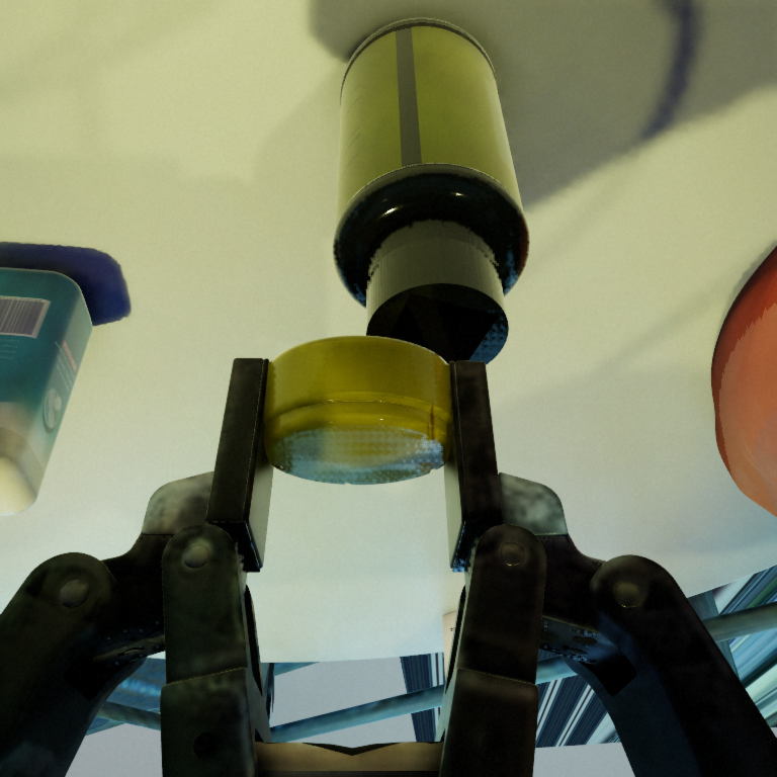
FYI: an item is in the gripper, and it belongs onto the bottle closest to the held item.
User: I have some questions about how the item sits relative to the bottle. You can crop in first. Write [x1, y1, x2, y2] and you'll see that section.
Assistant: [110, 130, 590, 610]
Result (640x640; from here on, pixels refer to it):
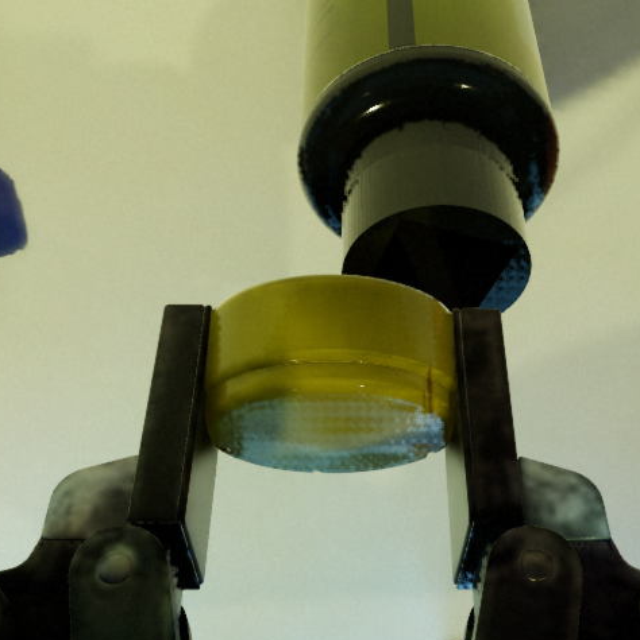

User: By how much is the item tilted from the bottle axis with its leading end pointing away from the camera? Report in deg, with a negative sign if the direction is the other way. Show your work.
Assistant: Leading end at (331, 335)
10 mm back along its center line: (331, 393)
If it were straight, that would be at (331, 386)
The difference has a component of 8.9 px away from the camera
At about 3.82 px/mm, that's 8.9 / 3.82 = 2.3 mm
Its tail end leans asin(2.3 / 10) = 13° that way, so its leading end points towards the camera
Answer: -13

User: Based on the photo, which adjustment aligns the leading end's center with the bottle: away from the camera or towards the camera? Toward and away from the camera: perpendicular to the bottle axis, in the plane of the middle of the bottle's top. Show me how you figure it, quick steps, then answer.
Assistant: Leading end at (331, 335), bottle at (435, 274)
Gap along the axis ≈ 15.3 mm
Pushed straight on, it lands at (332, 265)
Its miss has a component of 12.5 px towards the camera
Scale that way ≈ 4.01 px/mm
Offset = 12.5 / 4.01 = 3.1 mm
Answer: away

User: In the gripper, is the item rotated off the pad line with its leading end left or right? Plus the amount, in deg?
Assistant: 1° left

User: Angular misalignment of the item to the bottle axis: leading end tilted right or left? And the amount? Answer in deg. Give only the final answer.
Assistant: 0°

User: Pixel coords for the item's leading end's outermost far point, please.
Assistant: (339, 383)

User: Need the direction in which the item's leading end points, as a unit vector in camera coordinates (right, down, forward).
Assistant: [-0.01, -0.91, 0.42]

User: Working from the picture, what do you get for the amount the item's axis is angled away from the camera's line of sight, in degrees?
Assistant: 64

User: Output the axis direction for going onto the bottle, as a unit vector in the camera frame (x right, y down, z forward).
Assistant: [-0.02, -0.78, 0.62]
